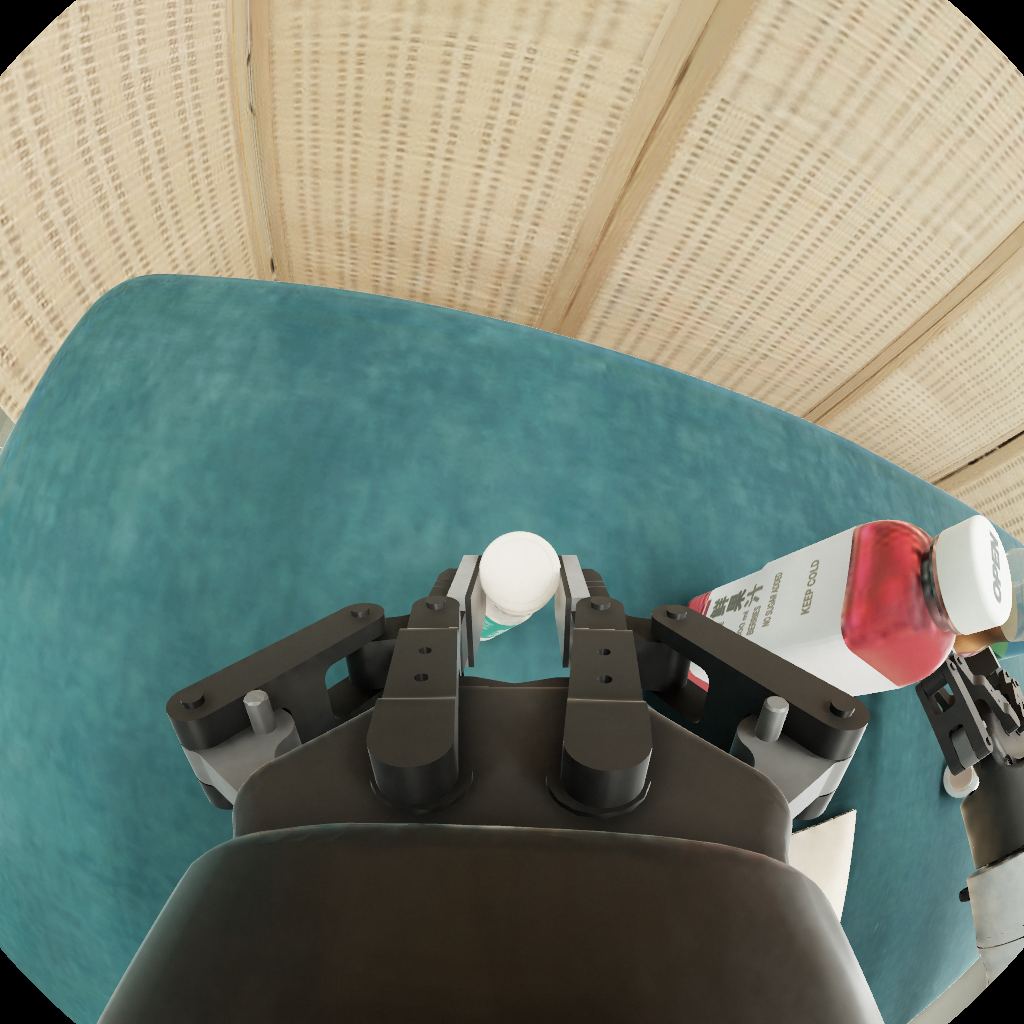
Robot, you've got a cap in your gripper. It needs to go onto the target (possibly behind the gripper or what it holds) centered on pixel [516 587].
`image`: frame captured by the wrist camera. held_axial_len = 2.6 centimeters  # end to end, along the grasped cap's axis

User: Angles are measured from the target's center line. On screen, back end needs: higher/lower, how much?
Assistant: Higher, 7°
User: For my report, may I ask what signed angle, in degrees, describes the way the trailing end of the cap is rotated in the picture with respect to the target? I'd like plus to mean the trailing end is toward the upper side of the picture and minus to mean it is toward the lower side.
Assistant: -7°
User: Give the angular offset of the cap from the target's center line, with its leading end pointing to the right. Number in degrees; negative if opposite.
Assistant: +14
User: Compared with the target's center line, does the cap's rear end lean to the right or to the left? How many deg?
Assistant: Left, 14°
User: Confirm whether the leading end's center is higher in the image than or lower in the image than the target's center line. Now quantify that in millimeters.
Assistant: Higher, 1.8 mm
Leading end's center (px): [519, 580]
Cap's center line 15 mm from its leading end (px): [519, 575]
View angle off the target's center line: 18°
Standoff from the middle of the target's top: 3.8 mm
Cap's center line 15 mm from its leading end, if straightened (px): [530, 570]
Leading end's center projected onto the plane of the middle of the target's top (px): [517, 582]
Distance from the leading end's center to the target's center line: 1.8 mm
